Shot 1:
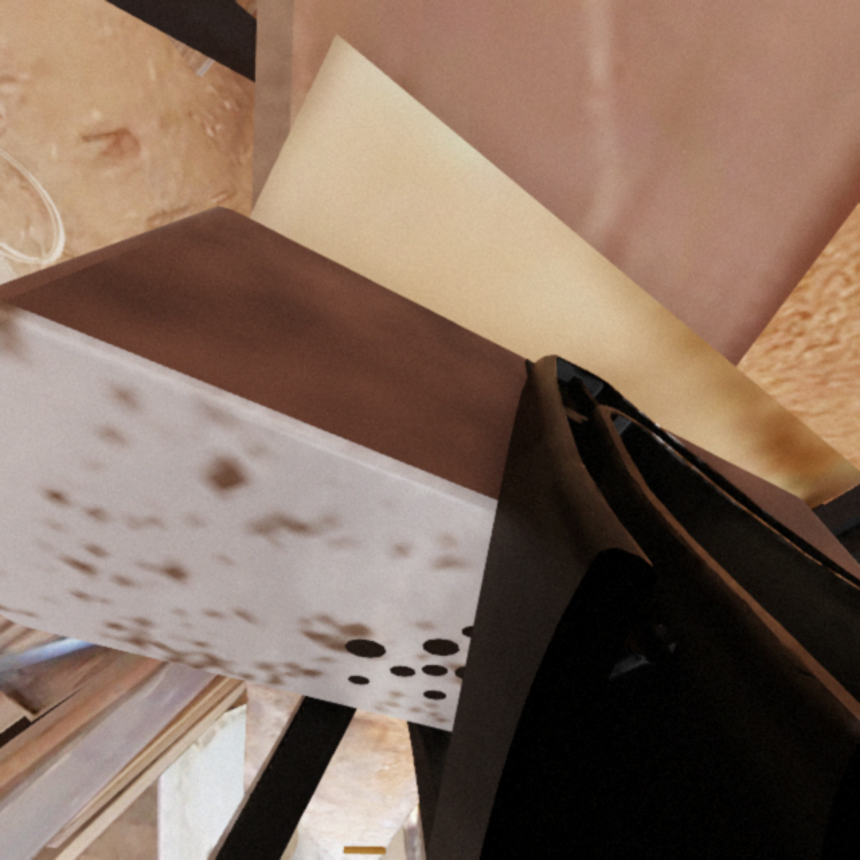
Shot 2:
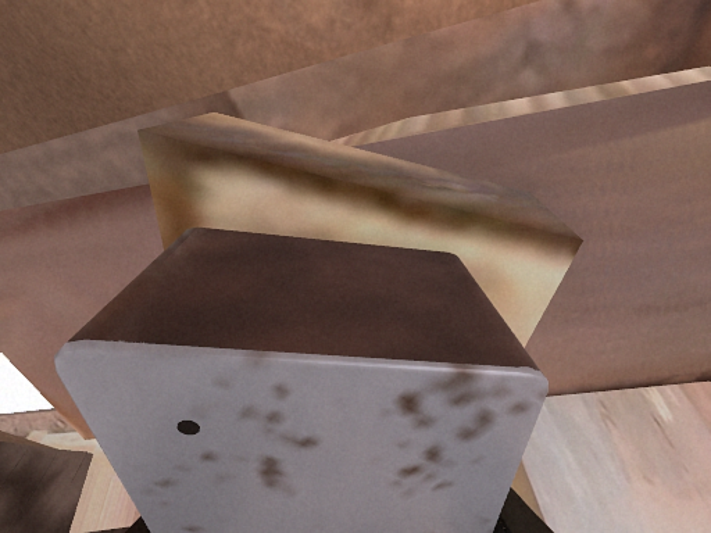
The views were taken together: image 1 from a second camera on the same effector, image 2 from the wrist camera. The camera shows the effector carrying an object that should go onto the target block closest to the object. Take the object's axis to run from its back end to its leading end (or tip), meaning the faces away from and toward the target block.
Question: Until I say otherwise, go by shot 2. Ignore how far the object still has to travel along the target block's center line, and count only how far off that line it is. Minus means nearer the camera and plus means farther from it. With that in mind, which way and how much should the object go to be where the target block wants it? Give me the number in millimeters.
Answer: -4.4 mm
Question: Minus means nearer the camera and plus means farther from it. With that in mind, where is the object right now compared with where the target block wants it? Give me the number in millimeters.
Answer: +4.4 mm
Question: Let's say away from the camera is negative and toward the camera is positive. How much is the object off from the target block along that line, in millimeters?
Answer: -4.4 mm
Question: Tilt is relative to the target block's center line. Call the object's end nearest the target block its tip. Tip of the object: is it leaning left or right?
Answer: Left.
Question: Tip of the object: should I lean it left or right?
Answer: Right.
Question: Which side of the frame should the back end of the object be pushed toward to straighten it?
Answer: Left
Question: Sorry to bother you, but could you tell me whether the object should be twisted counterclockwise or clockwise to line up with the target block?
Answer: Clockwise
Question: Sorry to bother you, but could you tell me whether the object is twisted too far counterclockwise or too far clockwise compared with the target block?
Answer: Counterclockwise
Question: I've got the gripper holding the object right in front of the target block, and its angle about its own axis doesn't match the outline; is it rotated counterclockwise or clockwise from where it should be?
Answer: It's rotated 7° counterclockwise from where it should be.
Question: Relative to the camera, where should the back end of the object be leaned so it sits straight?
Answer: Away from the camera
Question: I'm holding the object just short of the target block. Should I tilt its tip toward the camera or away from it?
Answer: Toward the camera.
